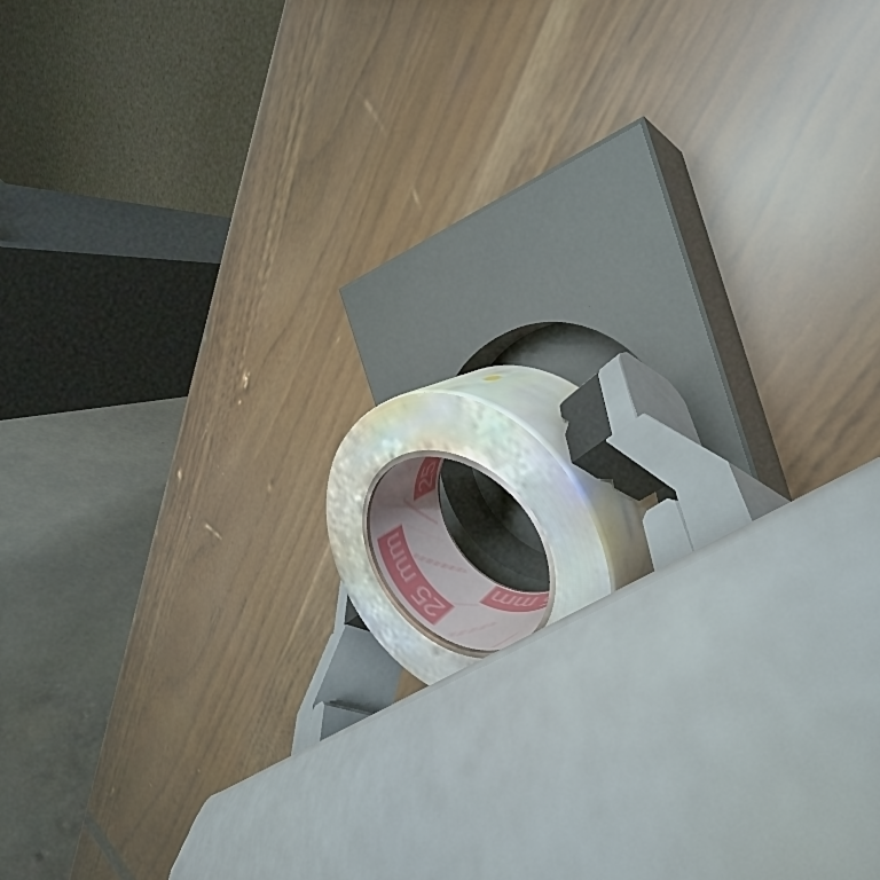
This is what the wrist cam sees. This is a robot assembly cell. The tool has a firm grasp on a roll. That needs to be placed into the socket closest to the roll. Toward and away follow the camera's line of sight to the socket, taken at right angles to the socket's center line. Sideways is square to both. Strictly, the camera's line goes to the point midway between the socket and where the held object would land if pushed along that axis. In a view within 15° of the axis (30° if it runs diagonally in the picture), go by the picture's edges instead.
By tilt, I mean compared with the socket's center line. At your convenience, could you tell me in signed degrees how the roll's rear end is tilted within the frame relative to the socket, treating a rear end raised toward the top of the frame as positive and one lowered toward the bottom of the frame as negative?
-3.8°
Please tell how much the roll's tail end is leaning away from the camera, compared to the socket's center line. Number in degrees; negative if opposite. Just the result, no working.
4.2
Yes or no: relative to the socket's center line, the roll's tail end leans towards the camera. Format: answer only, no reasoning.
no
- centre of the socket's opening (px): (544, 457)
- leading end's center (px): (514, 507)
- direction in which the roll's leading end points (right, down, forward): [0.57, -0.26, 0.78]
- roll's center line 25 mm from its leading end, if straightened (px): (458, 539)
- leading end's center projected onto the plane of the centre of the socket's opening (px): (551, 485)
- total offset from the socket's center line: 7.7 mm
